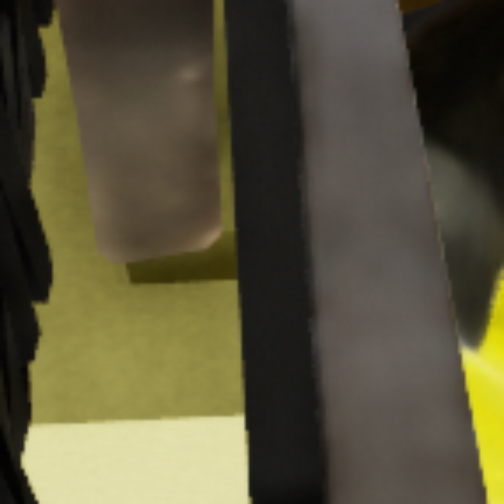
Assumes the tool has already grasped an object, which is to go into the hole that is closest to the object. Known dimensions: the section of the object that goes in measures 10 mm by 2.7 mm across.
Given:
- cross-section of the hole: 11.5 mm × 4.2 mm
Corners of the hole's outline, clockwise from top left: (116, 235), (258, 228), (260, 278), (116, 285)
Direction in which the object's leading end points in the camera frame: [0.02, 0.62, 0.79]

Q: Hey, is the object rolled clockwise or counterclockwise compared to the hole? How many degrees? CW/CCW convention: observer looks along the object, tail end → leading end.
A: Counterclockwise, 9°

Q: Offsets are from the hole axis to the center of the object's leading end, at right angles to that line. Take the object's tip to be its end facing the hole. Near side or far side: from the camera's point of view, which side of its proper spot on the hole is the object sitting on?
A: Far side

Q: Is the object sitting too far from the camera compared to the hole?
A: Yes
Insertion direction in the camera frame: [0.06, 0.52, 0.85]

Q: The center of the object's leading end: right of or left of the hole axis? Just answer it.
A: Left

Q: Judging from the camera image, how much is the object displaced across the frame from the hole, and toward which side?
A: 2 mm toward the left

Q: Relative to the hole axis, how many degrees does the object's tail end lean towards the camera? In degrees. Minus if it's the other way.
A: -6

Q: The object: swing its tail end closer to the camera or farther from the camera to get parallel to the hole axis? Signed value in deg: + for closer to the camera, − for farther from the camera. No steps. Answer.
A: 6
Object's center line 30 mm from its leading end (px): (139, 33)

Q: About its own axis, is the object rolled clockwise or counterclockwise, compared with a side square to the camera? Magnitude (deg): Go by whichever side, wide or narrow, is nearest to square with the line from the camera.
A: Counterclockwise, 4°
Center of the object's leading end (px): (159, 245)
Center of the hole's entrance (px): (188, 257)
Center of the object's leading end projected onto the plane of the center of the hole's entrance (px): (160, 251)

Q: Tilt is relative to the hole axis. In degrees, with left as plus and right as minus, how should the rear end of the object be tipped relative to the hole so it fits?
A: +4°

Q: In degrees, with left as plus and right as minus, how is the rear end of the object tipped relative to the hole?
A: -4°
